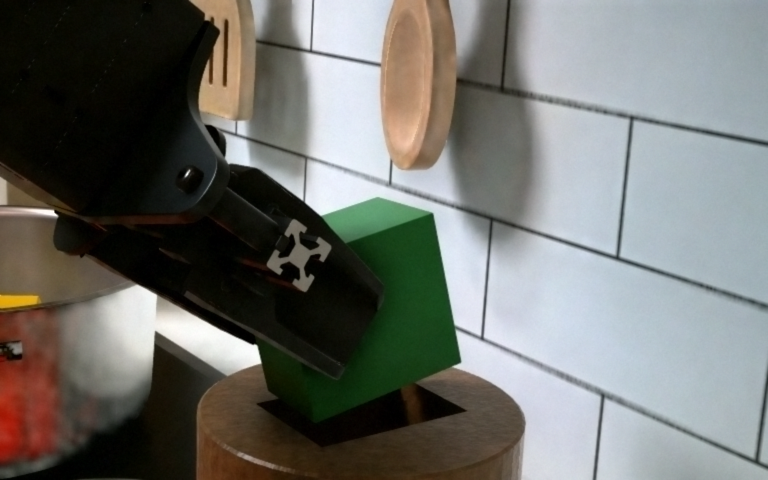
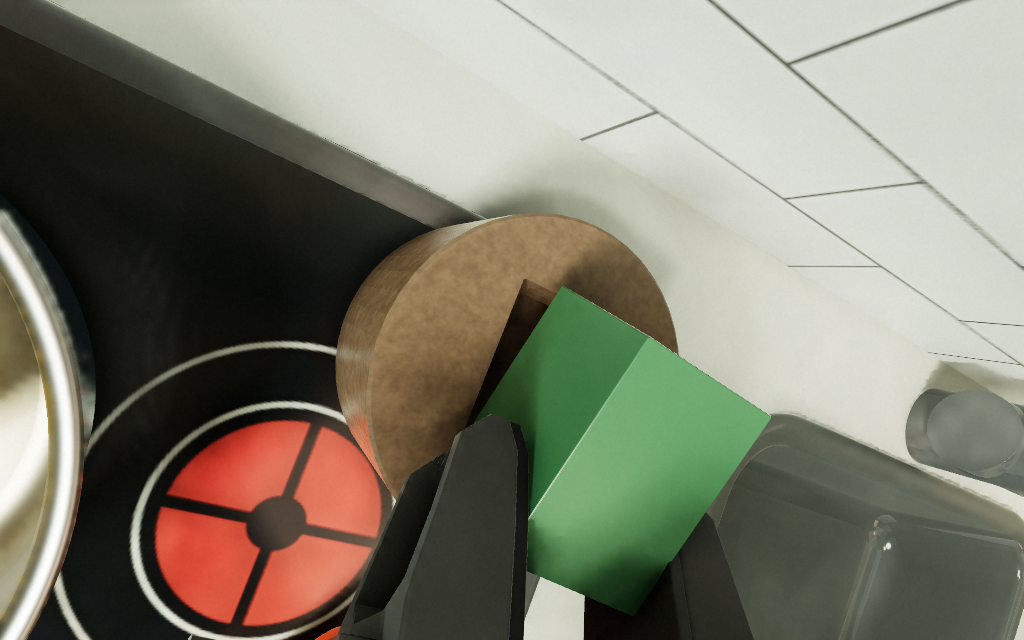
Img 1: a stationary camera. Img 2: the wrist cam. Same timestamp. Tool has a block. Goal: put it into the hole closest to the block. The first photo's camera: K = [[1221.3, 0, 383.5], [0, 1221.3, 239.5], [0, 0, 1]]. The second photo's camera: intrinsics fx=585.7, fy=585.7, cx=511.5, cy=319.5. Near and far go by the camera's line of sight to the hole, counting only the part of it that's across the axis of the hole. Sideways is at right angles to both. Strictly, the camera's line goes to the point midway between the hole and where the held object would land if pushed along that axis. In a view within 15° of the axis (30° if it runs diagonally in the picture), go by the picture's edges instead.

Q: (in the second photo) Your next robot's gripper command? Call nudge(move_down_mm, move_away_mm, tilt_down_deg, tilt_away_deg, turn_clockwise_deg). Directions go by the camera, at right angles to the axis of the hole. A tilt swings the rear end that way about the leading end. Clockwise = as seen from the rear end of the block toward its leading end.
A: nudge(0.3, 0.2, -13, 6, -7)
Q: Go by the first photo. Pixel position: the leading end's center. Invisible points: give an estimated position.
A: [363, 377]
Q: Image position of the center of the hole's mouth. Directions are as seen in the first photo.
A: [362, 407]
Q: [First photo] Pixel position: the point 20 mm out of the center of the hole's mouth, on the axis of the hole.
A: [365, 326]
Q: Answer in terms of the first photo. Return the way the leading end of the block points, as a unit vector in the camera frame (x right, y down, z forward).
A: [0.19, 0.94, 0.29]
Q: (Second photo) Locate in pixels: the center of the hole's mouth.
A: [543, 389]
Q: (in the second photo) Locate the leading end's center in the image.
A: [560, 395]
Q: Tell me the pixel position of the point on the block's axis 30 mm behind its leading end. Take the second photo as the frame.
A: [621, 464]
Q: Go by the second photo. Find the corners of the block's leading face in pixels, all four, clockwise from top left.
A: [562, 284], [657, 347], [558, 495], [458, 445]
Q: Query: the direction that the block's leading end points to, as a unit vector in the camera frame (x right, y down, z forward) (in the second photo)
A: [-0.25, -0.25, 0.94]
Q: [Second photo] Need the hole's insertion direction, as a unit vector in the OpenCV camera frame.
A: [-0.42, -0.09, 0.90]
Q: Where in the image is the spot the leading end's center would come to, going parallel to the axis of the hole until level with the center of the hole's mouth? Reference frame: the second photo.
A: [543, 388]
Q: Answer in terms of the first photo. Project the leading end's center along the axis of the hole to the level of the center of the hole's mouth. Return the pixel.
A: [362, 406]
